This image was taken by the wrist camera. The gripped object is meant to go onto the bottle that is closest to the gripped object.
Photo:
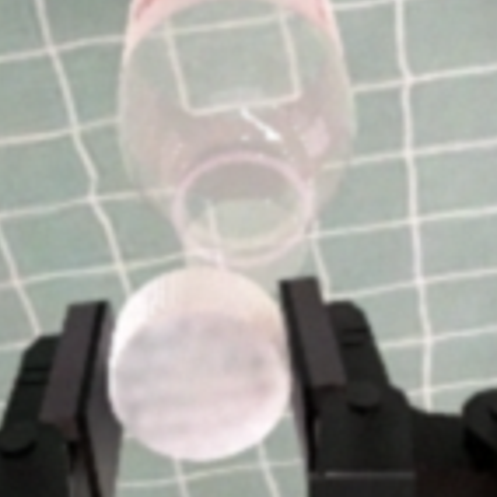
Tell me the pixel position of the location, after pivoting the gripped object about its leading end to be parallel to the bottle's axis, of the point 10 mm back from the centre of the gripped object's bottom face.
[200, 386]
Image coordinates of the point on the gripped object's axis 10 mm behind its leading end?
[201, 375]
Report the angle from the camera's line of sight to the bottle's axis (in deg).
37.9°
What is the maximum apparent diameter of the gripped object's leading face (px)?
175 px
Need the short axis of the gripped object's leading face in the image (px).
152 px
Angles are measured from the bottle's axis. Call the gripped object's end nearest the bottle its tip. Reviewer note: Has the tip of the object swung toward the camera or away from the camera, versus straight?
The tip has swung 13.4° away from the camera.
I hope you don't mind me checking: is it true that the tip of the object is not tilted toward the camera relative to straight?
Yes
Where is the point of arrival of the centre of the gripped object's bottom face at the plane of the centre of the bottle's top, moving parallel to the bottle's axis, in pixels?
[201, 226]
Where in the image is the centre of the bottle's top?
[245, 249]
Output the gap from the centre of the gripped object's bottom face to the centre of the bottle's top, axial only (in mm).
35 mm
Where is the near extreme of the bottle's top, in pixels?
[244, 197]
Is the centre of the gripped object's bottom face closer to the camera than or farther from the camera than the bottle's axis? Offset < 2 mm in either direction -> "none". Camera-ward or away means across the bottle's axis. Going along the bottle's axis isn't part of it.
Closer
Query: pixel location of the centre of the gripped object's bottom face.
[201, 344]
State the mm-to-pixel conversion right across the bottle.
4.8
